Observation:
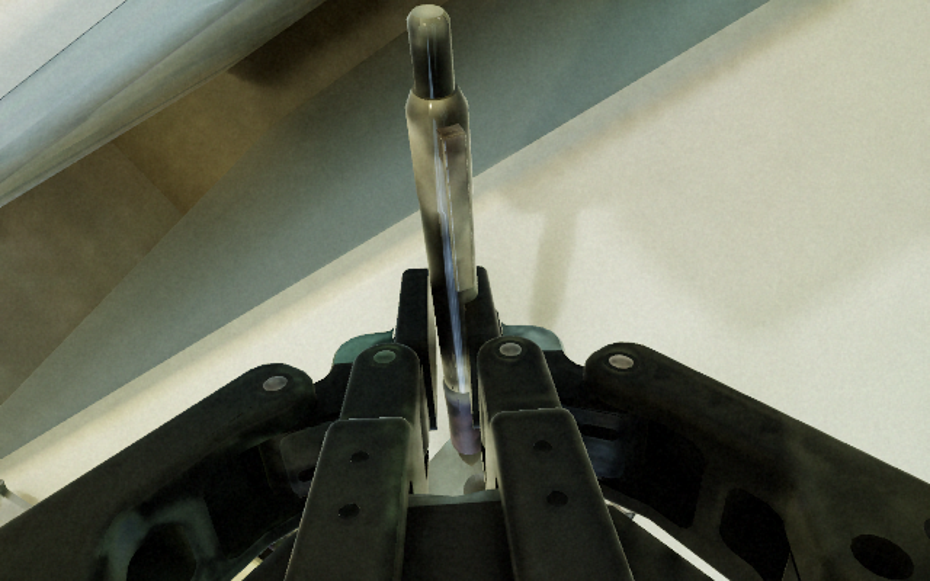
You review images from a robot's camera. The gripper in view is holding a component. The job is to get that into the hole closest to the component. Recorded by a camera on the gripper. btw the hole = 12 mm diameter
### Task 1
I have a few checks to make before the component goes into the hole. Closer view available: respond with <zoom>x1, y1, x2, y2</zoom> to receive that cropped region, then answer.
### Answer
<zoom>360, 370, 530, 540</zoom>
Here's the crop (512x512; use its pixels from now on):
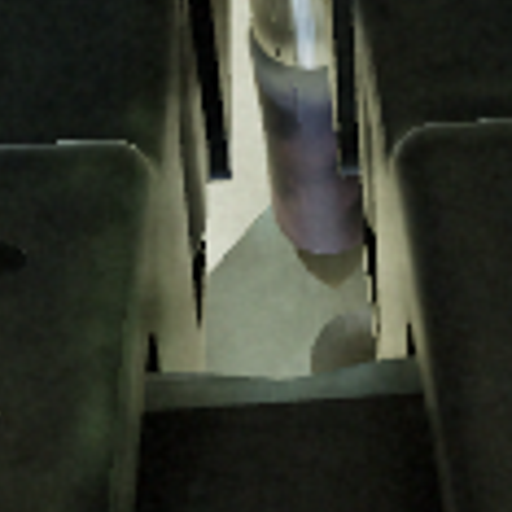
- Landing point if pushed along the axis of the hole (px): (352, 346)

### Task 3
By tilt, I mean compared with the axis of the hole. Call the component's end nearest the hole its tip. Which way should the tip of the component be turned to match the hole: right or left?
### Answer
Right
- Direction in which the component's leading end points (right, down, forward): [0.05, 0.67, 0.74]
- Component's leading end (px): (333, 277)

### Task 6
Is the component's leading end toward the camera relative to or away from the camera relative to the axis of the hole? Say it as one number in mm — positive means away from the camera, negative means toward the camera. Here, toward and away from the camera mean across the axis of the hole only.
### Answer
1.7

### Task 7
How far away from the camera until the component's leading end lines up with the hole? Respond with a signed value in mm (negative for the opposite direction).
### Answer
-1.7
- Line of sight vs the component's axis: 26 deg
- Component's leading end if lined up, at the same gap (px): (344, 289)
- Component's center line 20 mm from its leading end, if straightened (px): (310, 187)
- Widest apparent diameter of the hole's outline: 104 px
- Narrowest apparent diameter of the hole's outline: 99 px
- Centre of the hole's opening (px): (362, 358)
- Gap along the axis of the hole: 17.9 mm
